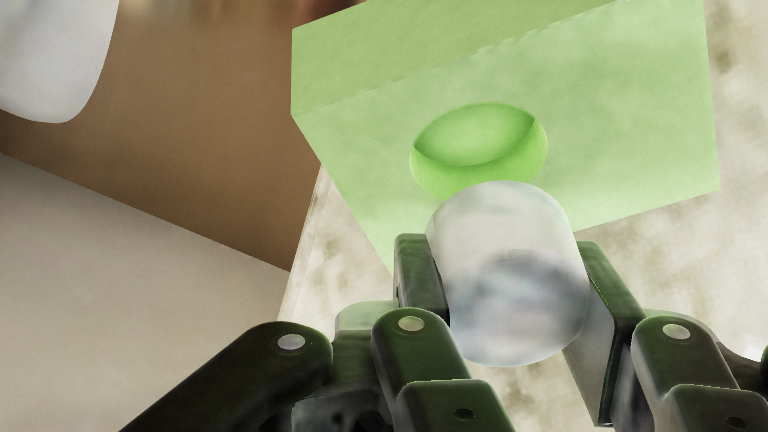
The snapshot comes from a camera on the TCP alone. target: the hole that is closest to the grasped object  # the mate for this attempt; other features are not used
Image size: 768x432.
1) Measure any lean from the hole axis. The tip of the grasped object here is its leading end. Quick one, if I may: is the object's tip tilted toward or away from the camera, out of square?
Away

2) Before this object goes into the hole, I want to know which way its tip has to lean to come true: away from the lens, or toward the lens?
Toward the lens

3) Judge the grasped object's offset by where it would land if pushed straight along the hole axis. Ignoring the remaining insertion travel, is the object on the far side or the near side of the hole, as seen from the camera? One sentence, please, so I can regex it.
It is on the near side.

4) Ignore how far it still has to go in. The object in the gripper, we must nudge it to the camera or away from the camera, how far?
Away from the camera, 2.1 mm.

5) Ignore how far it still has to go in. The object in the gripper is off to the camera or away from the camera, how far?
To the camera, 2.1 mm.
